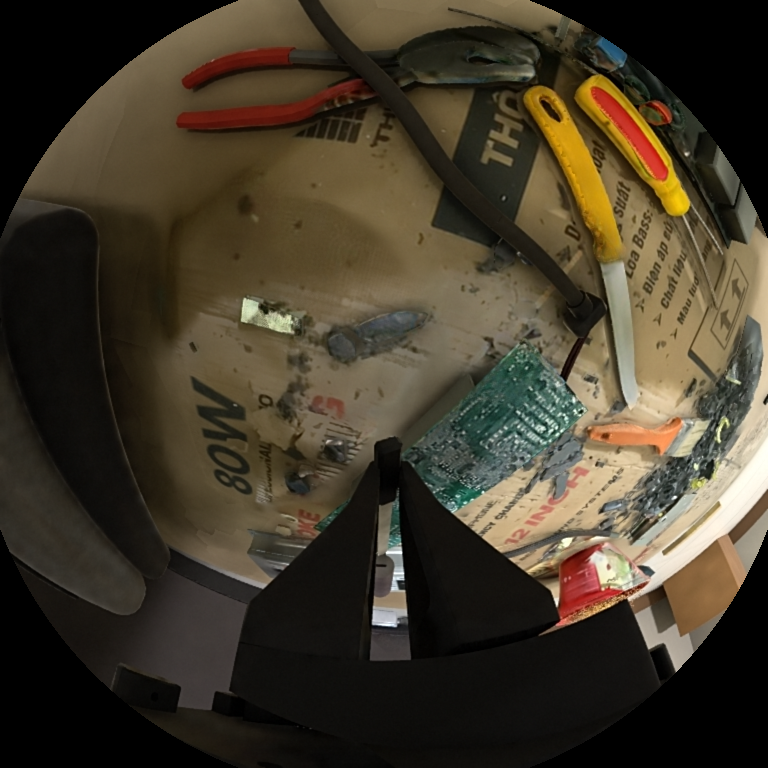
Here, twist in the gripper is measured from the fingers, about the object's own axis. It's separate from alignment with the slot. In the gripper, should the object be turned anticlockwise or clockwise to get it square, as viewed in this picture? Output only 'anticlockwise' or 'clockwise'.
clockwise
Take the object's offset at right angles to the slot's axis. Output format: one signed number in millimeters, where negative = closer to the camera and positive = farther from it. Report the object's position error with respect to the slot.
7.3
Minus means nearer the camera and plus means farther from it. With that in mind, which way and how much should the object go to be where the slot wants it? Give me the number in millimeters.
-7.3 mm
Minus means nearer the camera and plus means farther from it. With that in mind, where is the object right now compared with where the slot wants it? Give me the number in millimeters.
+7.3 mm
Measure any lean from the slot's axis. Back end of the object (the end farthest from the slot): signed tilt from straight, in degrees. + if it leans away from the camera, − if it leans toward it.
-5°
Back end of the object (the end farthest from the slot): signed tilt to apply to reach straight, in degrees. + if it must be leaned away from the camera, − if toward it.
5°
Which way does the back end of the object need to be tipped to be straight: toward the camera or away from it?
The back end needs to be tipped away from the camera.
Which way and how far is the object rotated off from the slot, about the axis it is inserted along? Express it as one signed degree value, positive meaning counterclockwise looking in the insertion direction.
+28°
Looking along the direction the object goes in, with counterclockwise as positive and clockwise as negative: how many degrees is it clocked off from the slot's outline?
28°
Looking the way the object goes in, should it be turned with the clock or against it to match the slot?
With it
